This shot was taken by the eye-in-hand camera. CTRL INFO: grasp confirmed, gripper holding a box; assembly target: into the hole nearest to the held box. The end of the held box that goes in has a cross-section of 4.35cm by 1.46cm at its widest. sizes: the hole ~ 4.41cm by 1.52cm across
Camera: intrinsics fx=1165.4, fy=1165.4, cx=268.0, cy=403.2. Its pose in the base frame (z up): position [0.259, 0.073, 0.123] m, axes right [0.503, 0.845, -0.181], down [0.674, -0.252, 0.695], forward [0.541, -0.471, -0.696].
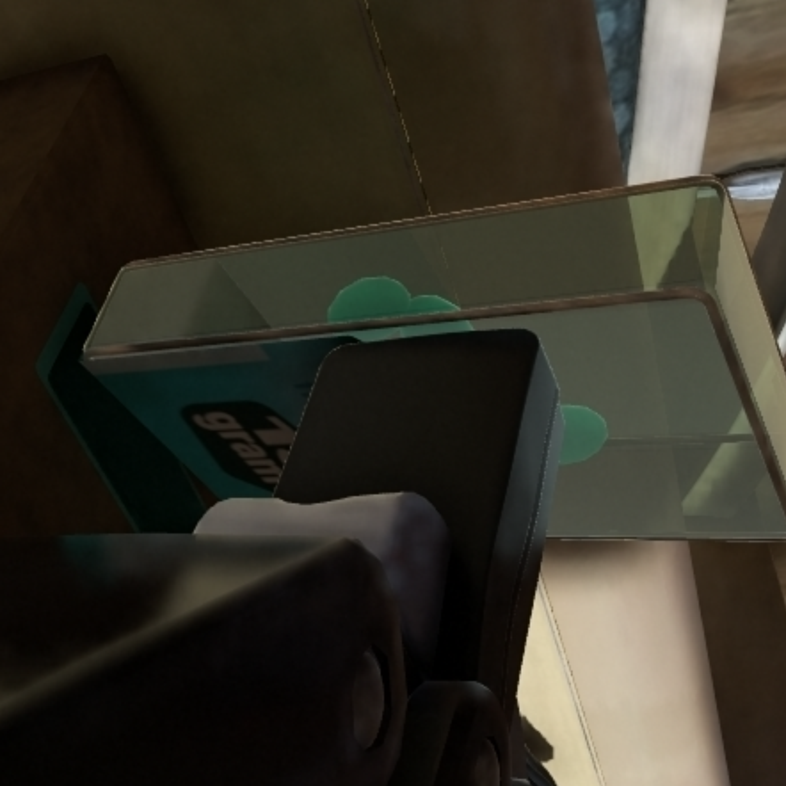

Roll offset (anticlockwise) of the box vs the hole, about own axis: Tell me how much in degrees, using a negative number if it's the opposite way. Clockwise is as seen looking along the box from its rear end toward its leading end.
+11
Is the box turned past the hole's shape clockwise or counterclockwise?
counterclockwise
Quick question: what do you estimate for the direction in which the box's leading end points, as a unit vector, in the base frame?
[-0.08, -0.98, -0.19]
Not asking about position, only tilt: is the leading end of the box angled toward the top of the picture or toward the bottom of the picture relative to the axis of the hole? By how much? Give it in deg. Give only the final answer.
Up, 3 degrees
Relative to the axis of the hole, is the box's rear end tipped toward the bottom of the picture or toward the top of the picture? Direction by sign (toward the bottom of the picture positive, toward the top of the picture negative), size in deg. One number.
+3
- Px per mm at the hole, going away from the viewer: 3.6
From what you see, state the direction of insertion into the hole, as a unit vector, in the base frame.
[-0.20, -0.98, 0.00]
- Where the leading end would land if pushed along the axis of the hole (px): (137, 416)
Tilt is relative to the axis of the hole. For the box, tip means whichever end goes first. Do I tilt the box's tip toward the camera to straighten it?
Yes.
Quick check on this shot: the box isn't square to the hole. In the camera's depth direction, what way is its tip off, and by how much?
Away from the camera, 12°
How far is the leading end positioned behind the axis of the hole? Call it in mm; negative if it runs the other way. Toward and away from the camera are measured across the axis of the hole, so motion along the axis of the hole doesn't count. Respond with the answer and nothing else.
+1
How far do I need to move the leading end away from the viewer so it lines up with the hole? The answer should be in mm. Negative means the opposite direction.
-1
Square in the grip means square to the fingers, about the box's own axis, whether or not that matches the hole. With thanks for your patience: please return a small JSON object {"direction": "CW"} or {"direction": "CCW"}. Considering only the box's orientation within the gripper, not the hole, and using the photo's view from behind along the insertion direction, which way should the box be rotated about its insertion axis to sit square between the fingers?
{"direction": "CW"}
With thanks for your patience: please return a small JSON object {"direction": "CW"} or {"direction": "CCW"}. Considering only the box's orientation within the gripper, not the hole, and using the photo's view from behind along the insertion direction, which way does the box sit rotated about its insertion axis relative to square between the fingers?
{"direction": "CCW"}
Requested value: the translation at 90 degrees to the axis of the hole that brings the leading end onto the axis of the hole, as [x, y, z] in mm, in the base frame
[3.8, -0.8, 4.6]
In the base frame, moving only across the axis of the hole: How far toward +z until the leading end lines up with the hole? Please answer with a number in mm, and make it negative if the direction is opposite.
+5
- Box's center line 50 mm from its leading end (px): (575, 380)
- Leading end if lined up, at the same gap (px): (196, 456)
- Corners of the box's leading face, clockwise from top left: (115, 258), (287, 450), (260, 540), (73, 357)
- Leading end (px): (193, 409)
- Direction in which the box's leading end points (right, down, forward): [-0.83, 0.06, 0.55]
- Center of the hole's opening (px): (140, 462)
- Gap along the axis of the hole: 8 mm
